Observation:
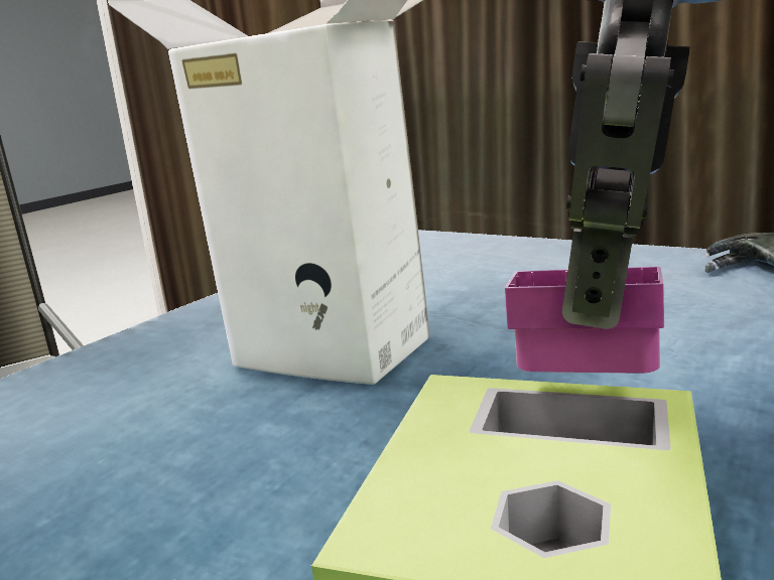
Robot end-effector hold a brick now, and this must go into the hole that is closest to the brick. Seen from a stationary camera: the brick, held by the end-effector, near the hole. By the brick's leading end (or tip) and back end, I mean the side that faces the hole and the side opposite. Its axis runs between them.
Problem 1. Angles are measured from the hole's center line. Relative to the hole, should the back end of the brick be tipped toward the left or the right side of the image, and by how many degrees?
Toward the right side, 2 degrees
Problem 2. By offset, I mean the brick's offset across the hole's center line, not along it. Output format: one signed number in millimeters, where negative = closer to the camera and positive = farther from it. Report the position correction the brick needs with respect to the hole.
-16
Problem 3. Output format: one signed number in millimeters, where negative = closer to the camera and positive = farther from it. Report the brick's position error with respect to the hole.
16
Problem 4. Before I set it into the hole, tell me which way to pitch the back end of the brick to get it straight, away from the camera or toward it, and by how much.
Toward the camera by 4°
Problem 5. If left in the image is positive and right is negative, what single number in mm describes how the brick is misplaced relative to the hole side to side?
-7 mm
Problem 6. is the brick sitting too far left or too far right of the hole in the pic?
too far right
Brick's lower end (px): (587, 361)
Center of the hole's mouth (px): (569, 415)
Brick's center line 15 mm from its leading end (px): (585, 328)
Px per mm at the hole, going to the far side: 1.1
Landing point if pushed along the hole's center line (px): (587, 399)
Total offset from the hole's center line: 1.8 cm
